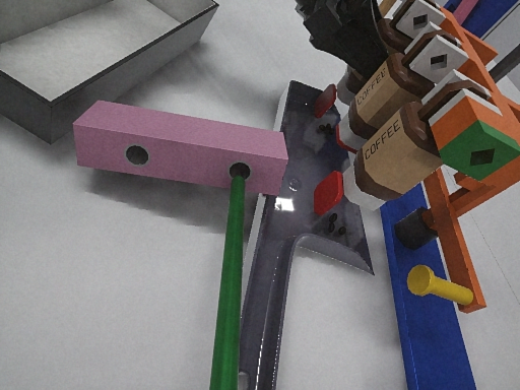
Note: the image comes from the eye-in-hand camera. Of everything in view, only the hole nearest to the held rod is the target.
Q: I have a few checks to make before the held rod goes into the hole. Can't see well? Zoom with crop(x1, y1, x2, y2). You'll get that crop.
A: crop(190, 130, 300, 240)
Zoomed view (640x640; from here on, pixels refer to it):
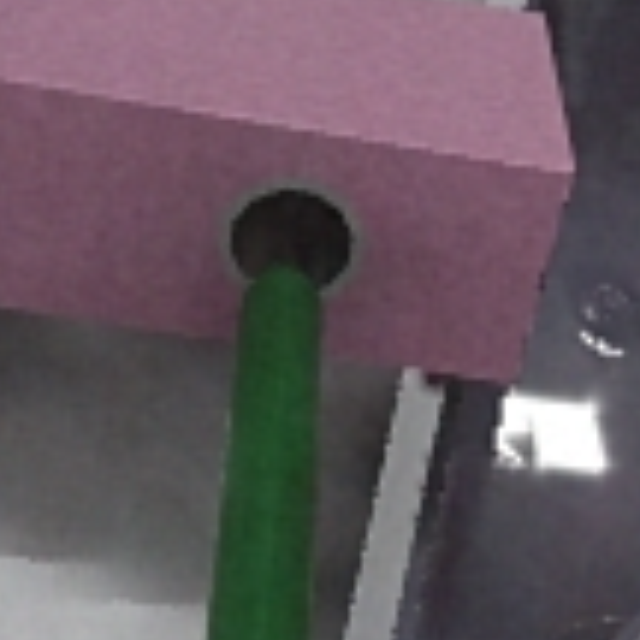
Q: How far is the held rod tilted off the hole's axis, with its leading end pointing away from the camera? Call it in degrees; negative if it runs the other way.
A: +1
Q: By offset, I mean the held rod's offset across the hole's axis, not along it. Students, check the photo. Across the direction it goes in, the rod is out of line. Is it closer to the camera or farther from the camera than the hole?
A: Farther
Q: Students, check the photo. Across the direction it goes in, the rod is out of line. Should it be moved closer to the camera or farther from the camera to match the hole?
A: Closer
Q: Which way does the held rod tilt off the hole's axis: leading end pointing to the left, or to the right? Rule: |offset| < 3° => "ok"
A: ok
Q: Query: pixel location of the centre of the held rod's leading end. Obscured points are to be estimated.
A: (284, 272)
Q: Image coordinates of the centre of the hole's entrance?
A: (291, 243)
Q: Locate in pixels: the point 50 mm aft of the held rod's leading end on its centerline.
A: (264, 550)
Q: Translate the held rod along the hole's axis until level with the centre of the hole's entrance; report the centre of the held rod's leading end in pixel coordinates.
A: (284, 266)
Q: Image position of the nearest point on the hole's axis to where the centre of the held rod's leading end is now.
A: (290, 249)
